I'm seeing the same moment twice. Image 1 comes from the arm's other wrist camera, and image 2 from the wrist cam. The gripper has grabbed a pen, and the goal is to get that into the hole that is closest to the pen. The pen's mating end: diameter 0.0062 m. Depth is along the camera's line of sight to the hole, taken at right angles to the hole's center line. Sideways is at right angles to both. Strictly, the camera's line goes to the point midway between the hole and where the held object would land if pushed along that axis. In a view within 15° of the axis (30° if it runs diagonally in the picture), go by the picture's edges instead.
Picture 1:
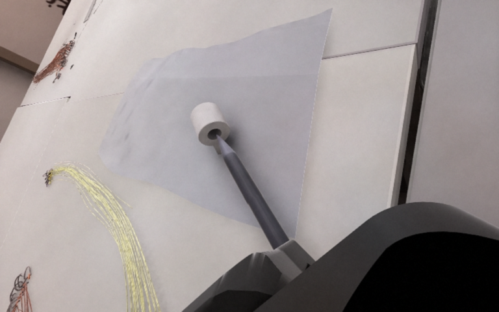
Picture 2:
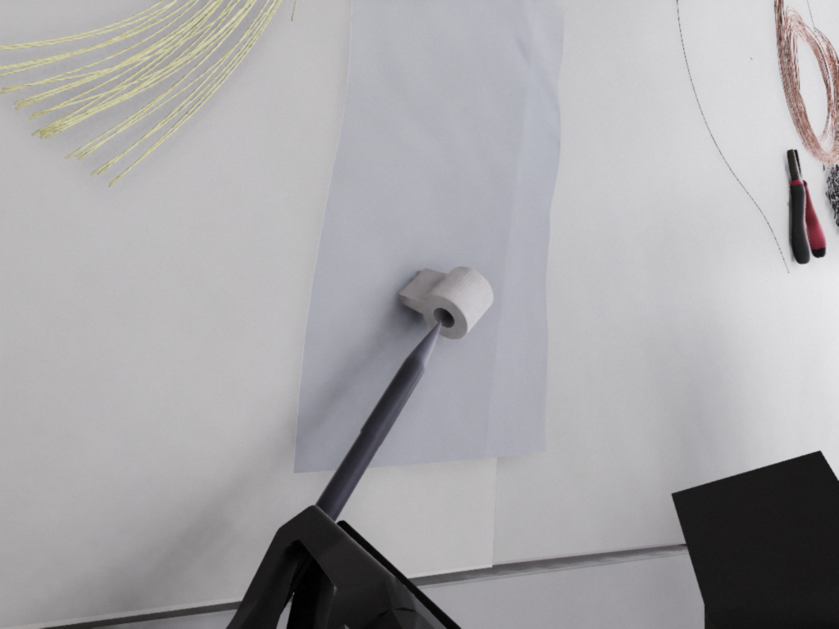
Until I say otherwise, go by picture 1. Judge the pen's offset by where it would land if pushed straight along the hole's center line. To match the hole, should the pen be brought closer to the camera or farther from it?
Closer
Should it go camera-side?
Yes.
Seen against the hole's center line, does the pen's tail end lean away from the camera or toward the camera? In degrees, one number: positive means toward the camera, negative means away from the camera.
8
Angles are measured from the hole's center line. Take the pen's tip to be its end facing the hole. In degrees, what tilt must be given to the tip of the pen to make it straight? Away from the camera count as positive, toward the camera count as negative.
-8°
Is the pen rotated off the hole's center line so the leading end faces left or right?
Left
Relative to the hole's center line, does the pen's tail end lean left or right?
Right
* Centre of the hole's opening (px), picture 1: (214, 134)
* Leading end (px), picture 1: (217, 135)
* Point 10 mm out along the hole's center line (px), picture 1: (219, 144)
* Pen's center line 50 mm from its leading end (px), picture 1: (246, 186)
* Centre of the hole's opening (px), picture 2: (443, 317)
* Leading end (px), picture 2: (441, 321)
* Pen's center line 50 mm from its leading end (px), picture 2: (384, 415)
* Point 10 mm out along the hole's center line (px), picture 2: (430, 332)
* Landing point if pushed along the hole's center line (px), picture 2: (442, 319)
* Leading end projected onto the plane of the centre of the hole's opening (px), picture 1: (216, 134)
